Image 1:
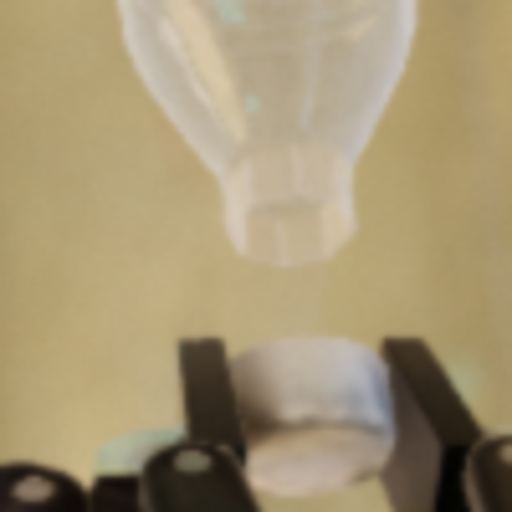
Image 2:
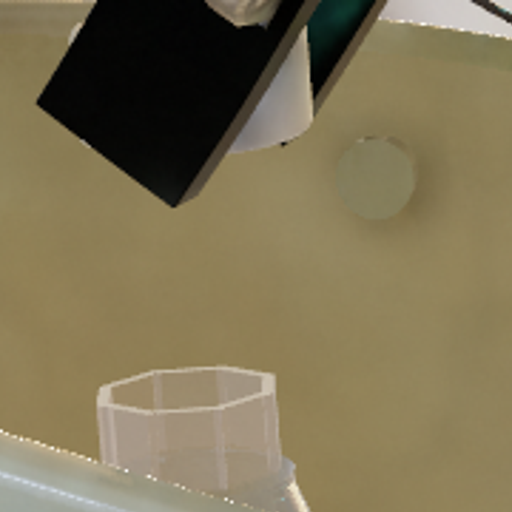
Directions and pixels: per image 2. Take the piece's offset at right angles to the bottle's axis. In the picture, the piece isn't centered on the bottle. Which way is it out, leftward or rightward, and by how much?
Rightward, 4 mm
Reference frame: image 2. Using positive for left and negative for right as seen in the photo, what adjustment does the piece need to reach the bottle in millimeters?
+4 mm
